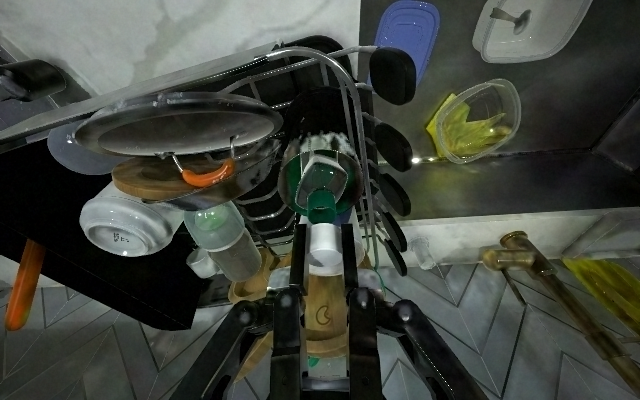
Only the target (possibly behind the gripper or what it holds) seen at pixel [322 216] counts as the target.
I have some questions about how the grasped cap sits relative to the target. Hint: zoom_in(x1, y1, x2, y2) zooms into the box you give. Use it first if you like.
zoom_in(290, 190, 390, 290)
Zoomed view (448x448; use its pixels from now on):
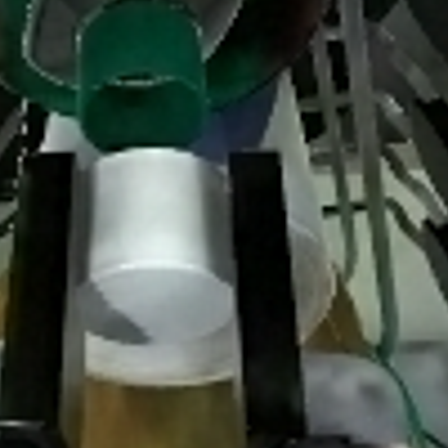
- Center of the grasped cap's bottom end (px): (150, 194)
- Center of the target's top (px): (143, 117)
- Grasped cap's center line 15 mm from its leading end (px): (152, 288)
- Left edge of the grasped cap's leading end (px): (69, 197)
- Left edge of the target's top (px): (77, 120)
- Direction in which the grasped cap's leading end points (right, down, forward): [-0.01, -0.74, 0.67]
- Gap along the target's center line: 13.1 mm
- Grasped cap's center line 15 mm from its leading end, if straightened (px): (154, 281)
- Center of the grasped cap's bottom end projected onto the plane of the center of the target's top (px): (146, 129)
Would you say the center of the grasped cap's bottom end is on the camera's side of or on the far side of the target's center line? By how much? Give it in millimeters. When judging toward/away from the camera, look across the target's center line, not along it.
Far side, 2.7 mm
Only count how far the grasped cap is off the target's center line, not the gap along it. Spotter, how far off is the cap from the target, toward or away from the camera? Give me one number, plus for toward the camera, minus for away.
-2.7 mm
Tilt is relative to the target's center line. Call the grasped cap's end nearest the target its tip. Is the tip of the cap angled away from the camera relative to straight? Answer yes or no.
no
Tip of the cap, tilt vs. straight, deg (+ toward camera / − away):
6°
